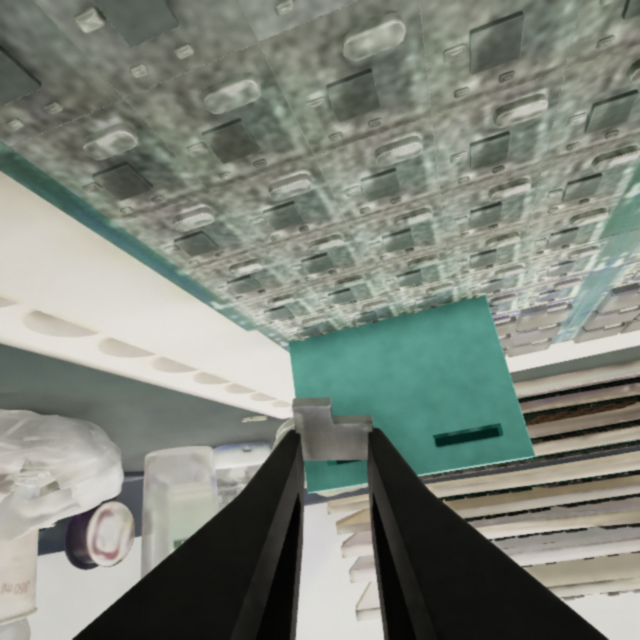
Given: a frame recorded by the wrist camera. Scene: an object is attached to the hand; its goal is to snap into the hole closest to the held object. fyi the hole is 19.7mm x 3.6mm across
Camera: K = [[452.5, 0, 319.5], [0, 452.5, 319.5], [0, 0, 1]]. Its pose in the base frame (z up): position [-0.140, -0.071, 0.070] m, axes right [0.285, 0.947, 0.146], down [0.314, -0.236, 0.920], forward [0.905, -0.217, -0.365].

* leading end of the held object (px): (335, 457)
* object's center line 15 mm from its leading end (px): (333, 416)
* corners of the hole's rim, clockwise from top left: (325, 454), (387, 443), (389, 455), (327, 466)
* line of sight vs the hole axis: 12°
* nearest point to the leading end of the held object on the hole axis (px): (333, 450)
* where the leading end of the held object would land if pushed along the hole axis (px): (358, 460)

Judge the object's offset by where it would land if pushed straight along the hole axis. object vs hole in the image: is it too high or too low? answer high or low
low

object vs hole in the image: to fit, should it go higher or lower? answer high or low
high

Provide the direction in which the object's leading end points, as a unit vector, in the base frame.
[0.80, -0.27, 0.53]

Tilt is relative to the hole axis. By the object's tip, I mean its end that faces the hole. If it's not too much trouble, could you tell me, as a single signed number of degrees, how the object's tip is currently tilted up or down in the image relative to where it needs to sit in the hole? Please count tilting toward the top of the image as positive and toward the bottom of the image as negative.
-34°

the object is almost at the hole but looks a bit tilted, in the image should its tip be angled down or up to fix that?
its tip should be angled up.

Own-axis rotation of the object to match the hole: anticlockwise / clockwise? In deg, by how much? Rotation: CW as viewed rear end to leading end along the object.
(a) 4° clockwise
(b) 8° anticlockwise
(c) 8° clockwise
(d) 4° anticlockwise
d

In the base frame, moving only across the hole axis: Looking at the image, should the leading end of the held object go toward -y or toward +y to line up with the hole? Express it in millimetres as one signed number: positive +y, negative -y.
0

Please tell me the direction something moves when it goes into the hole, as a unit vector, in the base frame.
[1.00, 0.00, 0.00]

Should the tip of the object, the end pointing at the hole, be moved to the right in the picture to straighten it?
Yes

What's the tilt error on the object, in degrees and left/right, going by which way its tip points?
11° left
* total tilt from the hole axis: 36°
